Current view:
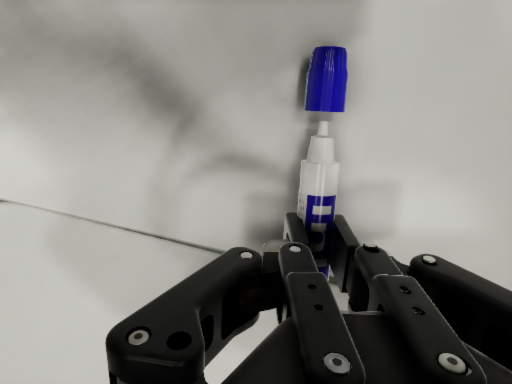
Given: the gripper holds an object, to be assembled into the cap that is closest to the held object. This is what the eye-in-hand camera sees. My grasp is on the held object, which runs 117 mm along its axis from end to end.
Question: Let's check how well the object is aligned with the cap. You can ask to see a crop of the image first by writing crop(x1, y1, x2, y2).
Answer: crop(280, 100, 390, 210)
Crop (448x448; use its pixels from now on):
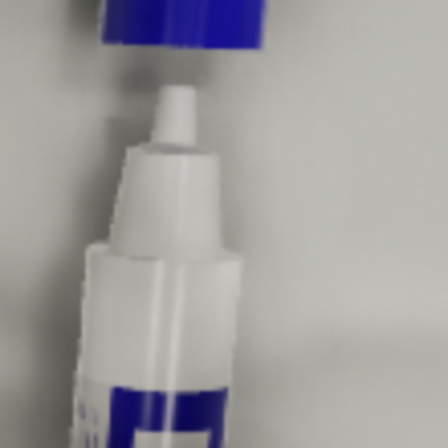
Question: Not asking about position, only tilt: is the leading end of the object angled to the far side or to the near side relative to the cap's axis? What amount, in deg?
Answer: Far side, 1°
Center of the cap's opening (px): (179, 46)
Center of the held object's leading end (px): (178, 87)
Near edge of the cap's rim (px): (179, 46)
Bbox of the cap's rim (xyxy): [111, 43, 246, 50]
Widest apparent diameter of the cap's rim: 135 px
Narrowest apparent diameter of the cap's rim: 1 px
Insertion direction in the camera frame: [0.05, -0.97, -0.24]
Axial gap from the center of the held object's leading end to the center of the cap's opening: 0.0044 m
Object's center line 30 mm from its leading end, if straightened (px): (153, 349)
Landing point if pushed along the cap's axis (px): (182, 46)
